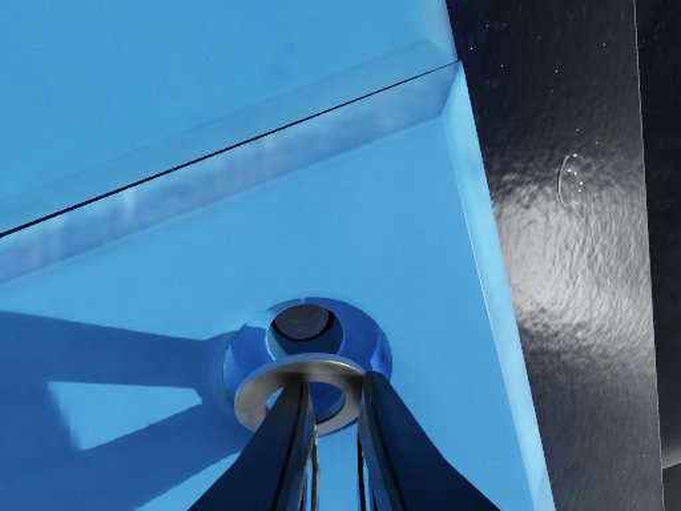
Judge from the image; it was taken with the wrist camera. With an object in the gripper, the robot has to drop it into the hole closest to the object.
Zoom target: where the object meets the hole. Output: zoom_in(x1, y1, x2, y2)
zoom_in(170, 180, 500, 510)
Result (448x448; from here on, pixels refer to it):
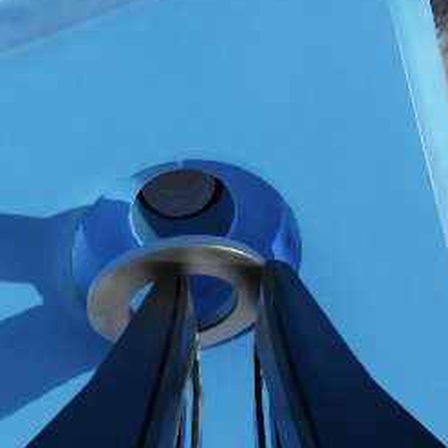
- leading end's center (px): (181, 291)
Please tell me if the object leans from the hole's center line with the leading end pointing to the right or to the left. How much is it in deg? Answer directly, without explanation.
left, 1°
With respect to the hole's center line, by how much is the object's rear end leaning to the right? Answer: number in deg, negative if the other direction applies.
+1
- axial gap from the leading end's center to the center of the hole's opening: 7.2 mm
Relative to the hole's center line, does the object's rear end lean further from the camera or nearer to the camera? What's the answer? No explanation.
further
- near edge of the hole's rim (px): (179, 160)
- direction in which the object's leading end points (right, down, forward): [-0.16, -0.63, 0.76]
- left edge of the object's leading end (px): (88, 305)
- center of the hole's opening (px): (189, 262)
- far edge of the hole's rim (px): (197, 350)
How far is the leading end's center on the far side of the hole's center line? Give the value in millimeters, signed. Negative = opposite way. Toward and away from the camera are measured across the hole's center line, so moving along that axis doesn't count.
+0.2
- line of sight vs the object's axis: 58°
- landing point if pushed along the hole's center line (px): (179, 264)
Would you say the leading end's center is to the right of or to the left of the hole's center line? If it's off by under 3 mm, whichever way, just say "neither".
neither
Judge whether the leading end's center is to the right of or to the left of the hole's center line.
left
